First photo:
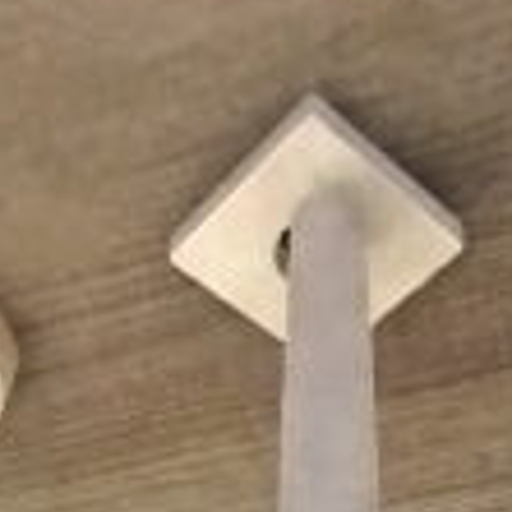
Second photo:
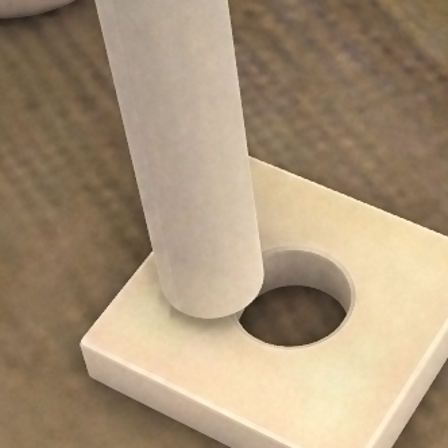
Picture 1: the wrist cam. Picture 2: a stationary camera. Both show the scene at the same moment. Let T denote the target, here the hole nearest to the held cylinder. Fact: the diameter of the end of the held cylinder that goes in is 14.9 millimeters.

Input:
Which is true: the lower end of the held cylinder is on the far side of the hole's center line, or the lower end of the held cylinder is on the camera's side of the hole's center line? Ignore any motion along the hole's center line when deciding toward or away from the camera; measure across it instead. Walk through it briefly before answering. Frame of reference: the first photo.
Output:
The first photo: leading end at [328, 223], hole at [316, 256]
The second photo: leading end at [212, 278], hole at [291, 296]
Let g be the gap along the axis, d the offset away from the first photo's camera, and s the offset to the right in the first photo
s ≈ 1.9 mm
In the first photo it looks -6.5 mm out along the axis: 0.57 g + 0.82 d - 0.01 s = -6.5
In the second photo it looks -11.1 mm across the axis (right is positive): 1.0 d - 0.09 s = -11.1
Solving: g = 4.4 mm, d = -10.9 mm
Answer: Camera's side
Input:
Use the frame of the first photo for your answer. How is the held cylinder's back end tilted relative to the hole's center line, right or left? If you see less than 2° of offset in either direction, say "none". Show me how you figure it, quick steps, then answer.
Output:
Leading end at [328, 223]
50 mm back along its center line: [326, 391]
If it were straight, that would be at [319, 392]
The difference has a component of 7.5 px right
At about 6.04 px/mm, that's 7.5 / 6.04 = 1.2 mm
Its back end leans asin(1.2 / 50) = 1° that way, so its leading end points left
Answer: none
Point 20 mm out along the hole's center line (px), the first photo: [313, 315]
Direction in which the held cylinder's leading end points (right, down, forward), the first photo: [-0.03, -0.72, 0.69]
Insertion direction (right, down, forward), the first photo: [-0.01, -0.73, 0.69]
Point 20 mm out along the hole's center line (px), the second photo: [284, 207]
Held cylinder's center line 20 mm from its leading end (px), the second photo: [197, 184]
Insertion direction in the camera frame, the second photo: [0.05, 0.58, 0.82]
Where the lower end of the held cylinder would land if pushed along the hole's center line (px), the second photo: [215, 296]
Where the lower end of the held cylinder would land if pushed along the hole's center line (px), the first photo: [328, 211]
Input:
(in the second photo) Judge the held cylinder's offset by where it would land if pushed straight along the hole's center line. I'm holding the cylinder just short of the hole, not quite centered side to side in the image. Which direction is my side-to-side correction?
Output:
Rightward.
